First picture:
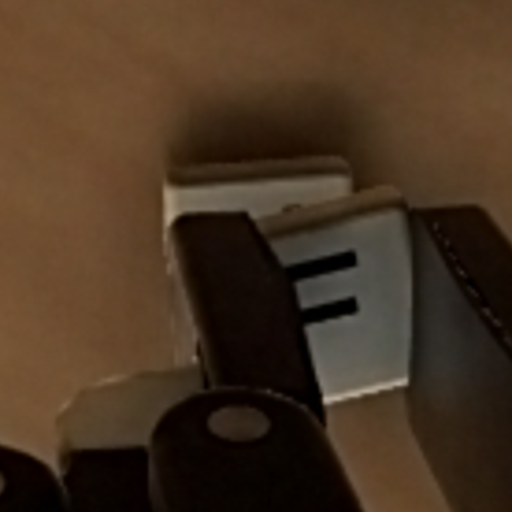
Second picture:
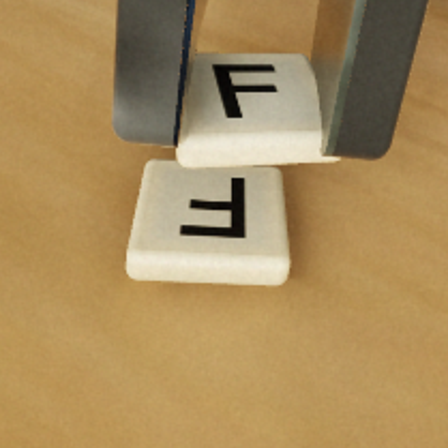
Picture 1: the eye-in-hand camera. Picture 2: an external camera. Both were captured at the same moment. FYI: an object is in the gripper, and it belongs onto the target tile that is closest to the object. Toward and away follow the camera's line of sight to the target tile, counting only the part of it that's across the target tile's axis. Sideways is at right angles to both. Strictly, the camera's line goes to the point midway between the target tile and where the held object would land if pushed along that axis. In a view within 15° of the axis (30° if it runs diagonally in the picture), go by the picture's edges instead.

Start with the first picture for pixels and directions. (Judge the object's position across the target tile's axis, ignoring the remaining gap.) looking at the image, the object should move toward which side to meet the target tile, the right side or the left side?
the left side
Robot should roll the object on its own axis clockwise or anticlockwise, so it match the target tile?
clockwise
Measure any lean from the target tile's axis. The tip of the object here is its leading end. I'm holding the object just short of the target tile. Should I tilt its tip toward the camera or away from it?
Away from the camera.
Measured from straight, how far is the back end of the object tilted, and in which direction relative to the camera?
2°, away from the camera
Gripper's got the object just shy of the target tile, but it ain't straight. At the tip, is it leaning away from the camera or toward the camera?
Toward
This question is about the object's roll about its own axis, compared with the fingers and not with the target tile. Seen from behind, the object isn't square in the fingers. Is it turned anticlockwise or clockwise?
anticlockwise
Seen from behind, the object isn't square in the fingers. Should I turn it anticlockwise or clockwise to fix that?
clockwise
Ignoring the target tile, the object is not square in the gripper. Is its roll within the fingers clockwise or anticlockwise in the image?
Anticlockwise
